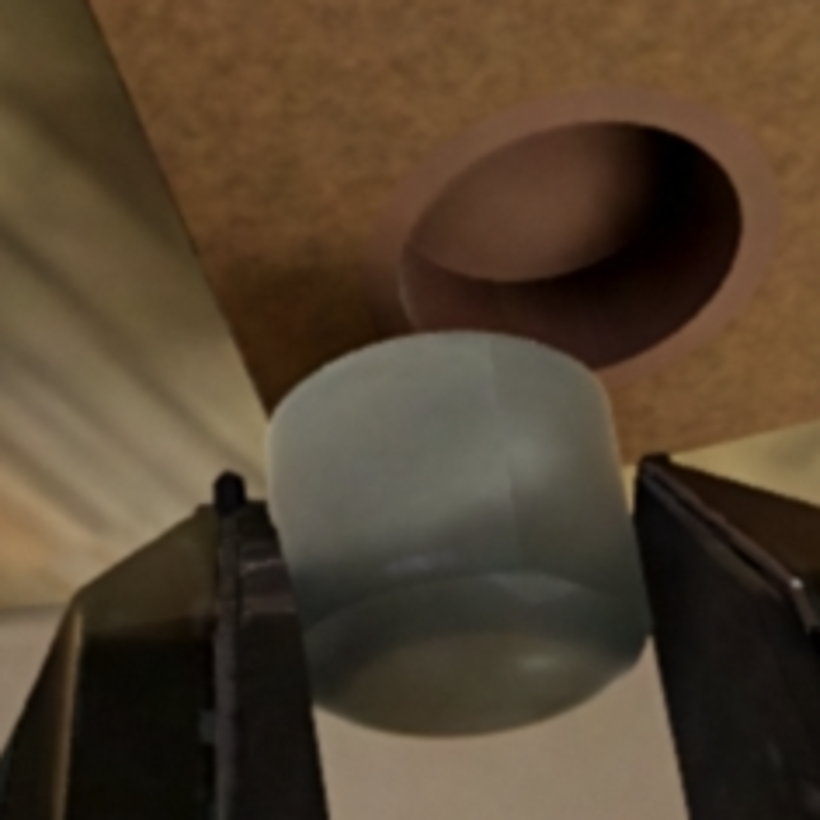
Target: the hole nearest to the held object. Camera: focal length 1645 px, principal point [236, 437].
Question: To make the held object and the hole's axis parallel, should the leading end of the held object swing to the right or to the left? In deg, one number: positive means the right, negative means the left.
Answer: -4
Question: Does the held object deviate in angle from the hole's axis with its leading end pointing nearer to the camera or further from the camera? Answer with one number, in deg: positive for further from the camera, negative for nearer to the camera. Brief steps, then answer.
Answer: Leading end at [435, 429]
10 mm back along its center line: [453, 567]
If it were straight, that would be at [461, 553]
The difference has a component of 13.4 px further from the camera
At about 10.01 px/mm, that's 13.4 / 10.01 = 1.3 mm
Its back end leans asin(1.3 / 10) = 7° that way, so its leading end points nearer to the camera
=> -7
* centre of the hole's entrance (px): [569, 260]
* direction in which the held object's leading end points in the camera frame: [-0.04, -0.84, 0.55]
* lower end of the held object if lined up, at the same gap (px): [612, 400]
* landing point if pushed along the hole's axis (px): [407, 288]
